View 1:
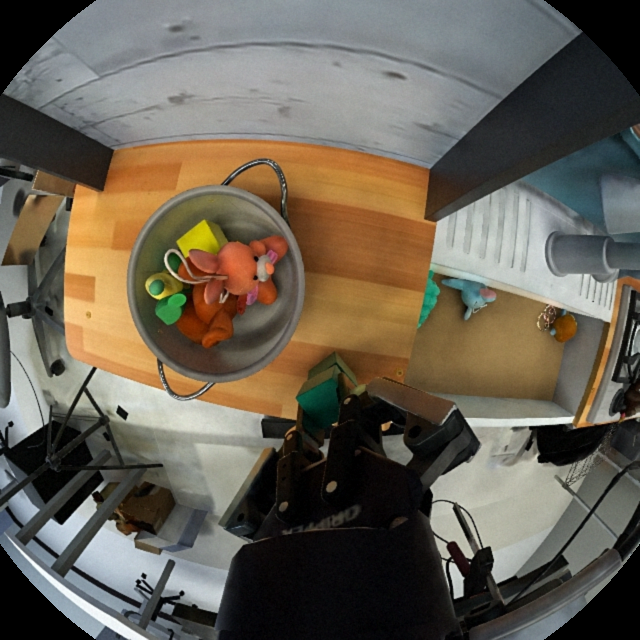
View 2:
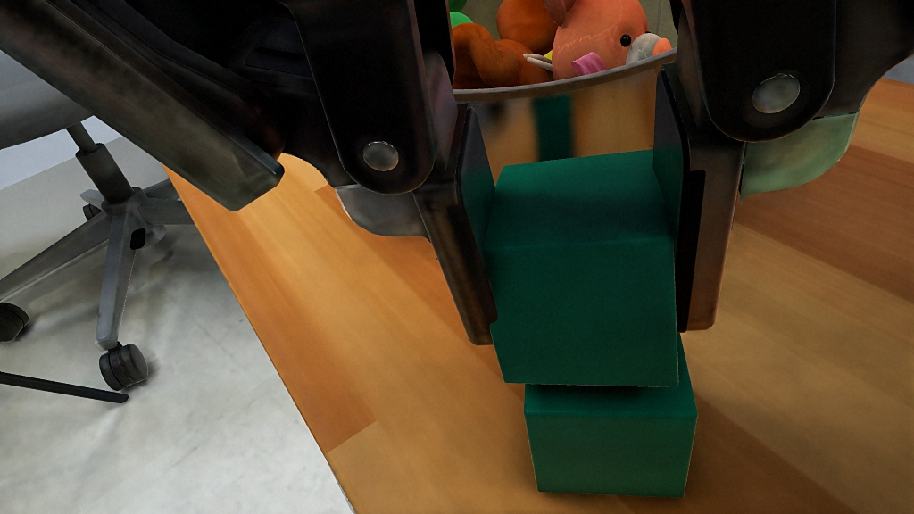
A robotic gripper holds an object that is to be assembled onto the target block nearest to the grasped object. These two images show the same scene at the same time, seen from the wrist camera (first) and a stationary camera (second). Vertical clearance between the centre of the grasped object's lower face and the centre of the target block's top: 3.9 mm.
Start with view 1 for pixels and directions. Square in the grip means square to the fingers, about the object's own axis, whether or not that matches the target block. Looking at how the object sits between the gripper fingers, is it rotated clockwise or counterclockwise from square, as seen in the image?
Clockwise
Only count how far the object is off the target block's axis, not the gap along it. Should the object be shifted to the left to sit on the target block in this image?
No
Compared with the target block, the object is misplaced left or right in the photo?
Left
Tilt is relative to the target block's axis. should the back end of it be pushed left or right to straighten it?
right
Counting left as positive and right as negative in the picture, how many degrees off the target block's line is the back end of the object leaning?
7°
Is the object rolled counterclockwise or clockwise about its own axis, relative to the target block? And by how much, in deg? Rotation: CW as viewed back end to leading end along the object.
clockwise, 5°
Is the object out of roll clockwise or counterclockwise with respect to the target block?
clockwise
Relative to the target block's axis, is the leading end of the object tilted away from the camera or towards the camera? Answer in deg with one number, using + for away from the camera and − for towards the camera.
3
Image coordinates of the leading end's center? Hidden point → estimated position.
(329, 389)
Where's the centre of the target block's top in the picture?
(333, 387)
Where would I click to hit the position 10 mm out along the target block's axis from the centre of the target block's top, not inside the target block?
(333, 392)
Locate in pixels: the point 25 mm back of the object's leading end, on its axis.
(325, 403)
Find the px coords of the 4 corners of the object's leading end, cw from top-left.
(303, 382), (336, 364), (356, 395), (324, 412)
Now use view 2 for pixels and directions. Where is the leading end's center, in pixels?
(591, 329)
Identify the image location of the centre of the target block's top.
(603, 348)
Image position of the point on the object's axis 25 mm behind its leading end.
(575, 216)
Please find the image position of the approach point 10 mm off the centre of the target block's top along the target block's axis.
(602, 312)
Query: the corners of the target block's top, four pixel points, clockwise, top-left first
(529, 296), (672, 292), (698, 416), (522, 413)
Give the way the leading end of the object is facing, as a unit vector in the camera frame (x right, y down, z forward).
[0.24, 0.82, 0.52]
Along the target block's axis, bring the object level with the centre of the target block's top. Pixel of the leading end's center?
(592, 342)
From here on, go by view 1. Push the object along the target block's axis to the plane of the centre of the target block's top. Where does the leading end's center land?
(329, 387)
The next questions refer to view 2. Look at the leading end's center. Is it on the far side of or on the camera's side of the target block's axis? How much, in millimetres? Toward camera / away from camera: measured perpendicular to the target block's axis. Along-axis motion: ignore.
far side, 2 mm
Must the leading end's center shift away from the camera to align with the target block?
no
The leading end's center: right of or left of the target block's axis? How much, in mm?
left, 2 mm
